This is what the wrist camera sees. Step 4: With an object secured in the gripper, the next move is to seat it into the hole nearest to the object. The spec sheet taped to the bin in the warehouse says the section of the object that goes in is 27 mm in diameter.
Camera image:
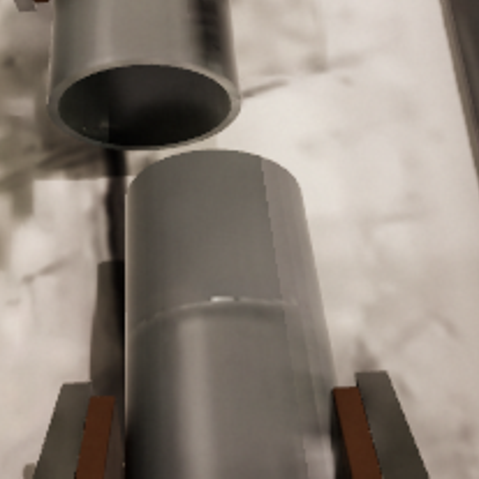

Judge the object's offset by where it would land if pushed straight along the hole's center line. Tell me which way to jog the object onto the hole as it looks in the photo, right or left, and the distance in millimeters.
Left, 10 millimeters

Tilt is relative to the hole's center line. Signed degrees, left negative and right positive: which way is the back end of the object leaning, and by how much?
-2°

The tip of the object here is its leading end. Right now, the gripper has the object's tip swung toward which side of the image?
Right

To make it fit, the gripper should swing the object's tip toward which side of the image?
Left

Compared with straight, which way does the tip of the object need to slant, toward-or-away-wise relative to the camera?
Toward the camera

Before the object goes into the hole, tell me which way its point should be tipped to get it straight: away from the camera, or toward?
Toward

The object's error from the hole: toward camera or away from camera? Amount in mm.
Toward camera, 2 mm.

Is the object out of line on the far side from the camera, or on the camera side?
On the camera side, 2 mm.
